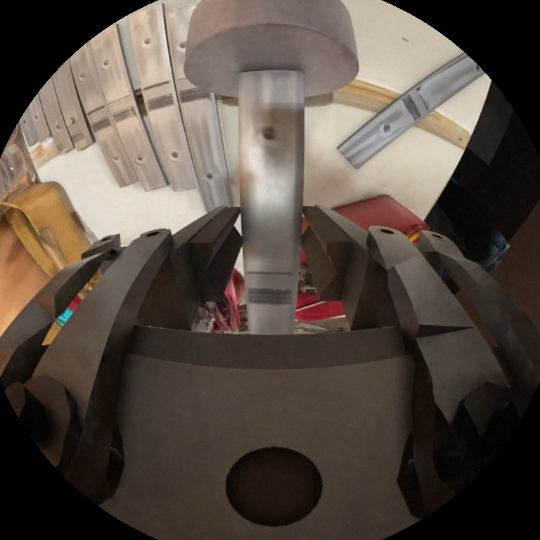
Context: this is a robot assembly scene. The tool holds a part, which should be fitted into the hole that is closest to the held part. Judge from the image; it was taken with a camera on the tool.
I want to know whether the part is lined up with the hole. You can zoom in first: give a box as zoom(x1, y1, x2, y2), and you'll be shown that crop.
zoom(170, 40, 430, 300)
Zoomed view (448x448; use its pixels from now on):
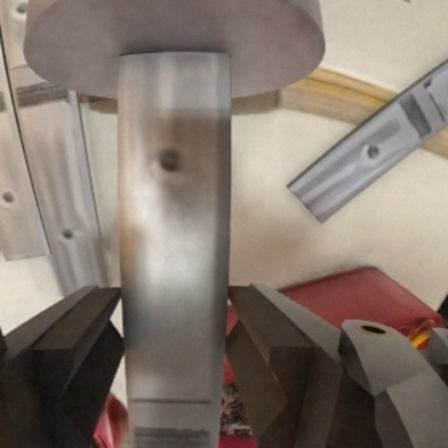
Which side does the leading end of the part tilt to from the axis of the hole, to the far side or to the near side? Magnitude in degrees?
0°
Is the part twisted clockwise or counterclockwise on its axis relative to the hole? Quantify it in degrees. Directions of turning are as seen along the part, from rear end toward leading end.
3° counterclockwise
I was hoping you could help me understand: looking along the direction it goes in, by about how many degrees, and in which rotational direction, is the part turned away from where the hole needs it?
3° counterclockwise
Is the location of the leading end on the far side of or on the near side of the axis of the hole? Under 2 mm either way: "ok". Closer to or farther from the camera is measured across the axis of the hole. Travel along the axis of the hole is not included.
Near side
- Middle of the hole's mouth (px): (174, 56)
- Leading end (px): (174, 55)
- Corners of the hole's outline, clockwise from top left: (116, 54), (232, 54), (228, 62), (119, 63)
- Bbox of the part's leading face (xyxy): [118, 53, 230, 62]
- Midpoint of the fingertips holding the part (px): (174, 317)
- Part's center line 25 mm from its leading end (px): (174, 124)
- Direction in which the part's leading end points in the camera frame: [0.00, -0.89, -0.46]
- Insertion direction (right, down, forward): [-0.01, -0.89, -0.46]
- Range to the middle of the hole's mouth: 12.5 cm
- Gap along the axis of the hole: 1.4 mm
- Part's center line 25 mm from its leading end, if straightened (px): (175, 123)
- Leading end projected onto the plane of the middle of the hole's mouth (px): (174, 52)
